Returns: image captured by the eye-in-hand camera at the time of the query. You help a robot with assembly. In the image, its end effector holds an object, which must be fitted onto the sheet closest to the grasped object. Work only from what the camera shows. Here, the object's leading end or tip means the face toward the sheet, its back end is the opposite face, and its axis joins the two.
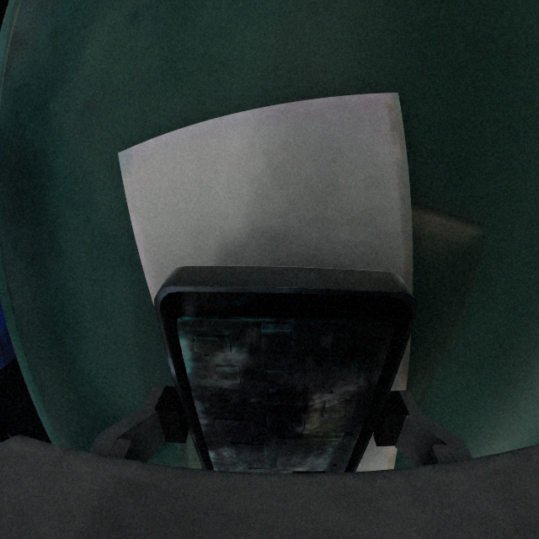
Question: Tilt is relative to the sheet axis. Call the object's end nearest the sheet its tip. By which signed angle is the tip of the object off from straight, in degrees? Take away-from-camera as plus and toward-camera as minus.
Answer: -8°
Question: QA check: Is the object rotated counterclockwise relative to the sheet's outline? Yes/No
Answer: No
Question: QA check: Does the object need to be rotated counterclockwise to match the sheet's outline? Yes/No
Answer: Yes
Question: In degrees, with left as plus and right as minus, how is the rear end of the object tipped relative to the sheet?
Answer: -11°
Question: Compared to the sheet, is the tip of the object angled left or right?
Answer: Left.
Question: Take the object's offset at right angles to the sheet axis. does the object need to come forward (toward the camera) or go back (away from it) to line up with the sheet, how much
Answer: back, 7.9 mm
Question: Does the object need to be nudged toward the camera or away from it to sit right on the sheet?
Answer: Away from it
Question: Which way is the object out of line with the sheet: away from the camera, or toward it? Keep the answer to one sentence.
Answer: It is out of line toward the camera.
